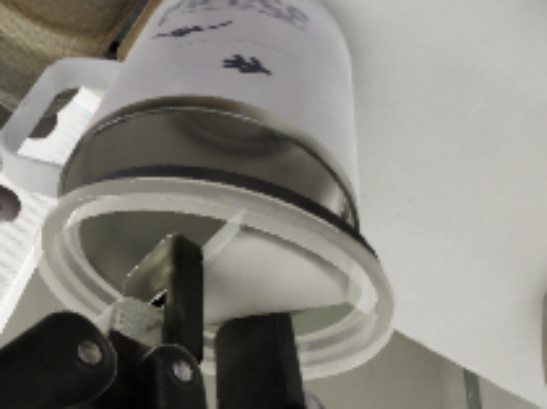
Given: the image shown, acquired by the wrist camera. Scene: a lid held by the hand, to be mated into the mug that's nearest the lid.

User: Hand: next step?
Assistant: Swing the lid's tail end 10° to the near side, pivoting on its leading end. Shift the lid 5.9 mm left and 7.8 mm to the far side. Then guide it straight in.
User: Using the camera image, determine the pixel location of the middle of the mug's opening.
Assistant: (202, 236)
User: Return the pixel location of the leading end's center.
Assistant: (216, 273)
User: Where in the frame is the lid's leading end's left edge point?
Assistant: (60, 228)
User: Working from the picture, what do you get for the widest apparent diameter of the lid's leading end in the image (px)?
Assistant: 331 px
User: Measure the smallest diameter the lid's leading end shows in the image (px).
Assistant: 168 px
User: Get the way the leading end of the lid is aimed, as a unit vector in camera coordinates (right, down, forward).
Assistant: [0.27, -0.67, 0.69]
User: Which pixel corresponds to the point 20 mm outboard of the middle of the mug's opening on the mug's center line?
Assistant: (188, 290)
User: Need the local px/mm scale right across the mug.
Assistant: 3.5
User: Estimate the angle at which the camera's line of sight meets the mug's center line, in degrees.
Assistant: 47°
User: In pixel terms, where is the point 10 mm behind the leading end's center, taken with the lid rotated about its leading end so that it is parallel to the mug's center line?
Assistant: (209, 304)
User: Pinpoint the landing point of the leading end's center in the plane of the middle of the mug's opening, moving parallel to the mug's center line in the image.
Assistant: (227, 223)
